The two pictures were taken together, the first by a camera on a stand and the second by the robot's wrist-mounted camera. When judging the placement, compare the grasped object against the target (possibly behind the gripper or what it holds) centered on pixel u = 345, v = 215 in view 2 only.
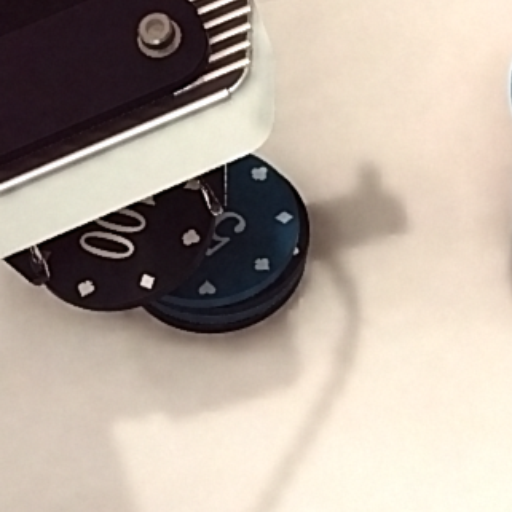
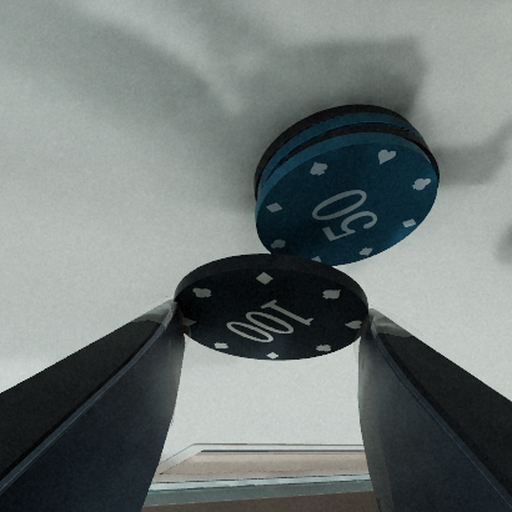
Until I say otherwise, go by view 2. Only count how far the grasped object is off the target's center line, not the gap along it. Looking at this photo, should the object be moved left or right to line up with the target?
It should be moved right.

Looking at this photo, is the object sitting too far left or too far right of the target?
It's sitting too far left.

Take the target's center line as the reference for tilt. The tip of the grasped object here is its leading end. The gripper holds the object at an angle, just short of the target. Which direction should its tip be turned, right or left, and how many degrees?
Left, 10 degrees

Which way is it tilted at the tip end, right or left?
right

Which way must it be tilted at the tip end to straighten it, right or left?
left

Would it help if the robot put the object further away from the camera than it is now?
No

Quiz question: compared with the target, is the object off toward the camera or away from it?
Away from it

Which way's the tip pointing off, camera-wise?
Away from the camera.

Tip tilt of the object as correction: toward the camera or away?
As correction, the tip should be tilted 3° toward the camera.

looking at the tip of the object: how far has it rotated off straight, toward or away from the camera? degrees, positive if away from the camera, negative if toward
+3°
